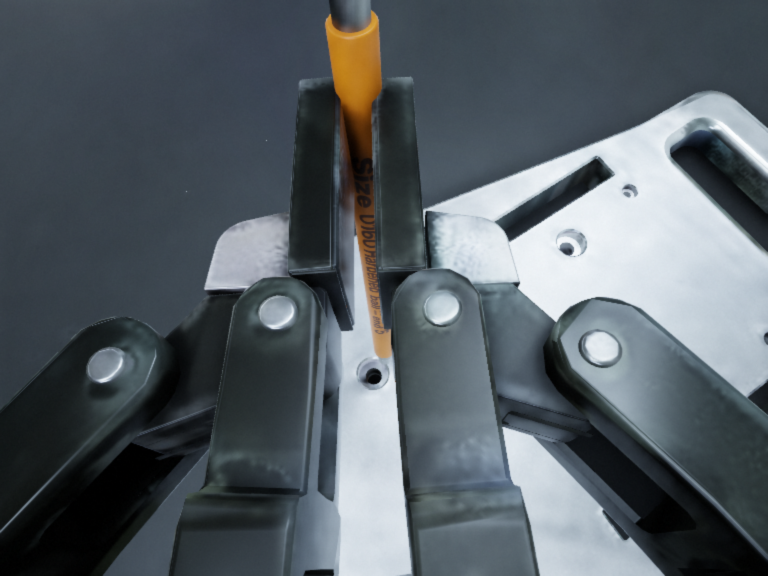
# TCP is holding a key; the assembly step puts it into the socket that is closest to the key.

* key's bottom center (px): (385, 359)
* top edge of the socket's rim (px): (373, 358)
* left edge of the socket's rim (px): (357, 373)
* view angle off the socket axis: 10.9°
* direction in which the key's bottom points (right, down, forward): [0.04, 0.47, 0.88]
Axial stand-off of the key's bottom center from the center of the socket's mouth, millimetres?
Unclear when looking along the axis: probably 0 to 17 mm. A side view would settle it.
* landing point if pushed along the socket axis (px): (385, 361)
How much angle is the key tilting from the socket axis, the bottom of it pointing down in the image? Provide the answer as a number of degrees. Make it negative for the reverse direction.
8.0
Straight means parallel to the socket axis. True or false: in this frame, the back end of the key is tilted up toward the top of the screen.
True
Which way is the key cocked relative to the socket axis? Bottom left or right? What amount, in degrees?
0.6° right
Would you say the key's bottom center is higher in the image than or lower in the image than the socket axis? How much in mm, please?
4.7 mm higher
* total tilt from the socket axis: 8.0°
